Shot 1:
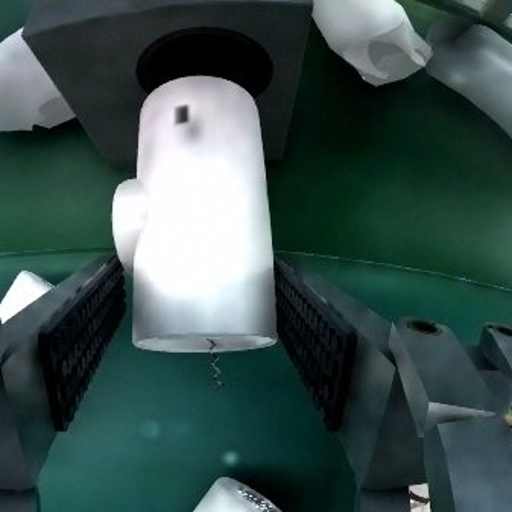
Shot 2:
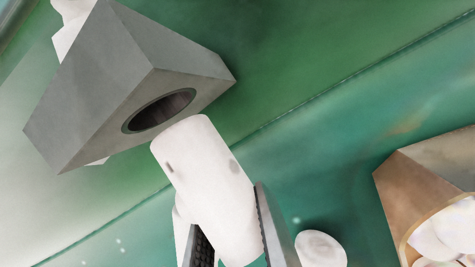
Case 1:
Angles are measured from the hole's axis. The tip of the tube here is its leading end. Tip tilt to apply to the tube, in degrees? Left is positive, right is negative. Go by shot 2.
+2°

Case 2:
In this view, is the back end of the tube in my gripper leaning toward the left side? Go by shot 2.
Yes

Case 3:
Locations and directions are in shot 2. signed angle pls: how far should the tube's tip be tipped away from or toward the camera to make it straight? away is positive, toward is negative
-4°

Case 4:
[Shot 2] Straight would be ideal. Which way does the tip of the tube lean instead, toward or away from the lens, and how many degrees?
Away from the lens, 4°

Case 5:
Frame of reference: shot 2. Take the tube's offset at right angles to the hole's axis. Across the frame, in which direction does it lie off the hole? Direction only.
right

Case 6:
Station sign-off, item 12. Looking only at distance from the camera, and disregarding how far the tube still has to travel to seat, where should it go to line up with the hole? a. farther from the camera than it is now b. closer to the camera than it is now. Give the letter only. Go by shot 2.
b

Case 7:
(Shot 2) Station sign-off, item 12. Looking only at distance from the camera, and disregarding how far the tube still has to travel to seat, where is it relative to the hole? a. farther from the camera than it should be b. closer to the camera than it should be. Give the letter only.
a

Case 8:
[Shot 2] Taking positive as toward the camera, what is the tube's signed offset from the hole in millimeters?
-7.0 mm
